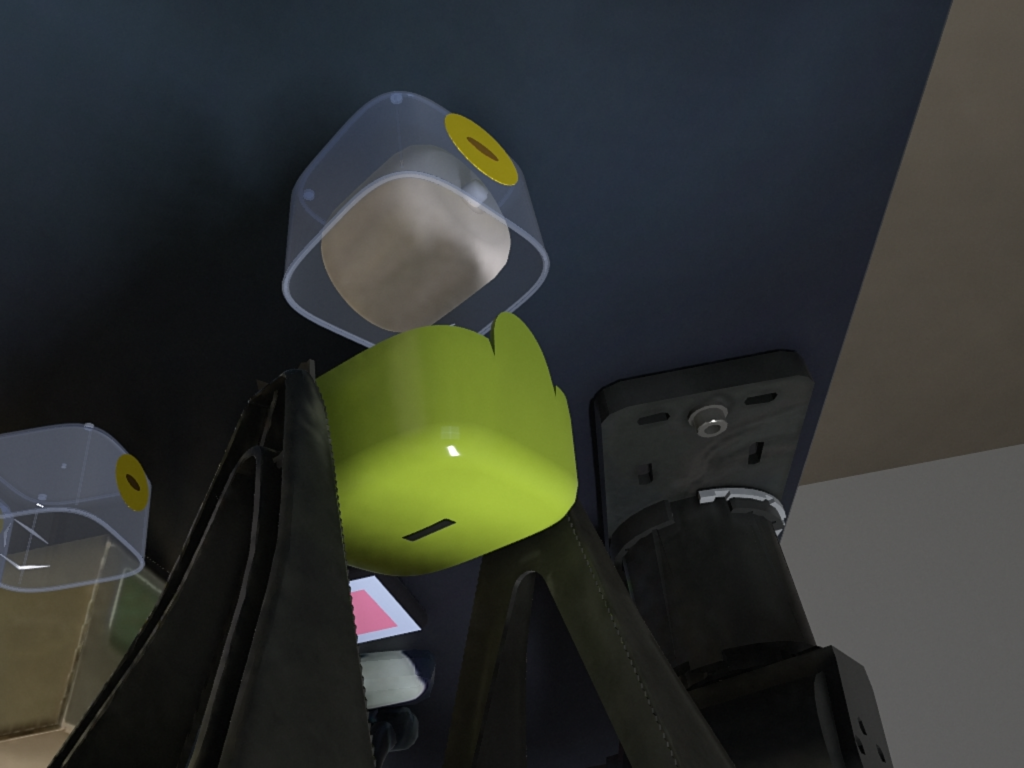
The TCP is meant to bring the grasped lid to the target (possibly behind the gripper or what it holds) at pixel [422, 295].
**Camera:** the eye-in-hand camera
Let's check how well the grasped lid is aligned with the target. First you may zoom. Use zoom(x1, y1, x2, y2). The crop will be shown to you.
zoom(0, 20, 580, 600)
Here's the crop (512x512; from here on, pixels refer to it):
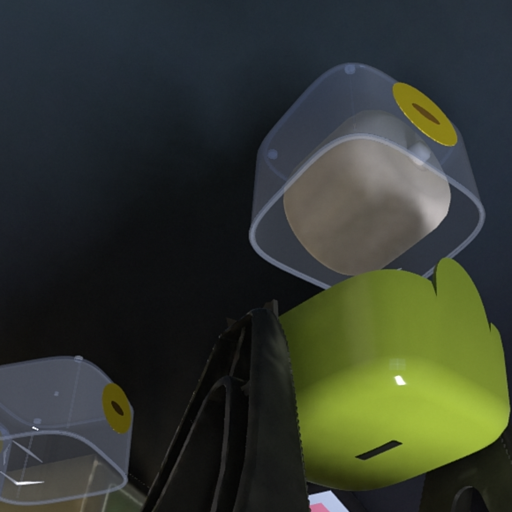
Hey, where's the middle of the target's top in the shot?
[373, 243]
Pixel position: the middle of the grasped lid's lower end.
[366, 311]
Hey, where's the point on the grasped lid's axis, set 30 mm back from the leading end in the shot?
[378, 446]
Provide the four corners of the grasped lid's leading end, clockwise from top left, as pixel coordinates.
[272, 347], [442, 251], [468, 271], [302, 360]
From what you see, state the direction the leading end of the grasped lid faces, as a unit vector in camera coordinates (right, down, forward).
[-0.14, -0.83, 0.54]
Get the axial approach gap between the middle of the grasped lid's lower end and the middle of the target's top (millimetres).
25.2 mm
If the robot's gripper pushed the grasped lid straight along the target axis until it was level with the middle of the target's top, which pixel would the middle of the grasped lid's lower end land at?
[358, 223]
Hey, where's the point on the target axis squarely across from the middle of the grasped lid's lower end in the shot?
[381, 328]
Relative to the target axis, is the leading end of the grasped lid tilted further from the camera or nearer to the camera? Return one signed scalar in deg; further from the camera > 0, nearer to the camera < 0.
-4
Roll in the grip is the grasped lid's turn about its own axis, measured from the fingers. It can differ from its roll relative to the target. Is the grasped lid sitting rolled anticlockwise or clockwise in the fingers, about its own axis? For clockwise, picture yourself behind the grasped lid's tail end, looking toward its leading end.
Clockwise
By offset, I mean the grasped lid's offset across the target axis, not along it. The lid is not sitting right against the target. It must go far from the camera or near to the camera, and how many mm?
Far from the camera, by 6.6 mm.
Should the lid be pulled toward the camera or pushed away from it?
pushed
